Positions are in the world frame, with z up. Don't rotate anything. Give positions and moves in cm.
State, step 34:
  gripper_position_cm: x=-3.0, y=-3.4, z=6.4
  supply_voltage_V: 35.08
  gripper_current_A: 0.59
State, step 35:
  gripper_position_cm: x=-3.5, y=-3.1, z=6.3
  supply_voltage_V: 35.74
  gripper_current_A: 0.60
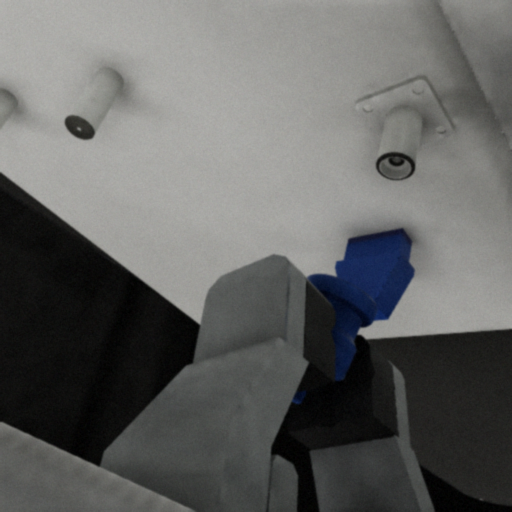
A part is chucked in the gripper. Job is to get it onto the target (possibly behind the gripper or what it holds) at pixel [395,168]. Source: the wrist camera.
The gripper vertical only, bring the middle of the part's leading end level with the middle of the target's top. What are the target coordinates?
x=-3.5, y=-3.1, z=3.0
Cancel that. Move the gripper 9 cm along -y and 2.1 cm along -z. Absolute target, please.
x=-3.5, y=-12.1, z=4.2
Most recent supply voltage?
35.74 V
